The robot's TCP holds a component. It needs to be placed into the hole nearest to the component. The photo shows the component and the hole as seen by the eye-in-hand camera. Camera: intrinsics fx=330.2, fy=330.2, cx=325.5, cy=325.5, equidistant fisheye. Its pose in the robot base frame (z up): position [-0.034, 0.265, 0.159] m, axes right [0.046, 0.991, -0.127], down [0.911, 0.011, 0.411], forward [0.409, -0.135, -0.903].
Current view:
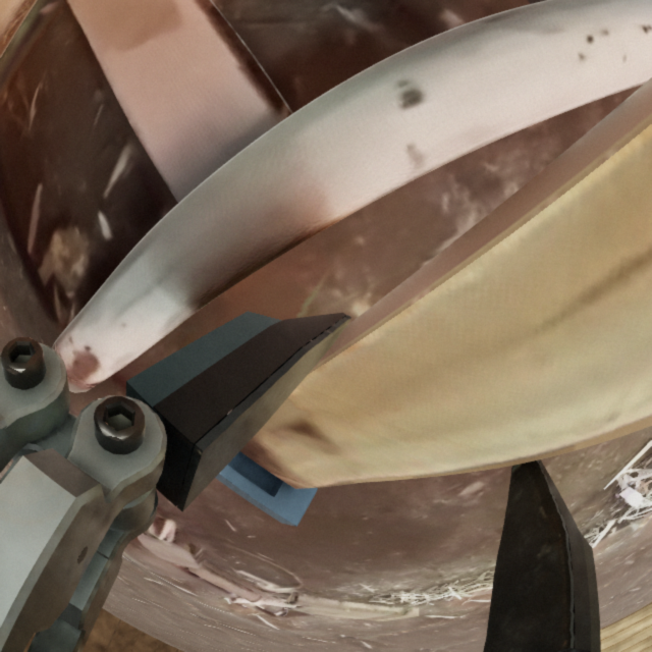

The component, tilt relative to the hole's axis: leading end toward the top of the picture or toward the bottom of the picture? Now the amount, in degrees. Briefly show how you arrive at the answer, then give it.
Leading end at (264,456)
50 mm back along its center line: (293,449)
If it were straight, that would be at (299,447)
The difference has a component of 0.2 px toward the bottom of the picture
At about 1.95 px/mm, that's 0.2 / 1.95 = 0.1 mm
Its rear end leans asin(0.1 / 50) = 0° that way
Answer: 0°
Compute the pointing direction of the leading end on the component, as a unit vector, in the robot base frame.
[0.68, -0.56, -0.47]
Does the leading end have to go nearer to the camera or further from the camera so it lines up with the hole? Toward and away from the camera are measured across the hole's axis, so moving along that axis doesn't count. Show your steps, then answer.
Leading end at (264,456), hole at (243,461)
Gap along the axis ≈ 5.6 mm
Pushed straight in, it lands at (261,456)
Its miss has a component of 18.7 px further from the camera
Scale that way ≈ 1.45 px/mm
Offset = 18.7 / 1.45 = 12.9 mm
Answer: nearer
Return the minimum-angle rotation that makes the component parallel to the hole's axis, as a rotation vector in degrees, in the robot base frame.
[-3, -1, -2]
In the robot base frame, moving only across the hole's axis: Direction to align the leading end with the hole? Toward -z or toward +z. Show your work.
Move toward the bottom of the picture ≈ 0.2 mm, along [0.70, 0.32, 0.64]
Move further from the camera ≈ -12.9 mm, along [0.25, 0.73, -0.64]
z: 0.2 × 0.64 + -12.9 × -0.64 = 8.4 mm
Answer: +z
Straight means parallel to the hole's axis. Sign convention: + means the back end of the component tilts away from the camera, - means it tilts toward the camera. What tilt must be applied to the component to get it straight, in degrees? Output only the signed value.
+4
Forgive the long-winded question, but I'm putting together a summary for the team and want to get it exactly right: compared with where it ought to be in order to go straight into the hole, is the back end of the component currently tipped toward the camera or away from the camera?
Toward
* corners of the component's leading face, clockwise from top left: (233,420), (305,471), (295,489), (220,437)
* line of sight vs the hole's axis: 18°
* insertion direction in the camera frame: [-0.51, 0.42, 0.75]
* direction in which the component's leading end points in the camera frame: [-0.46, 0.42, 0.78]
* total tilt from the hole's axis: 4°
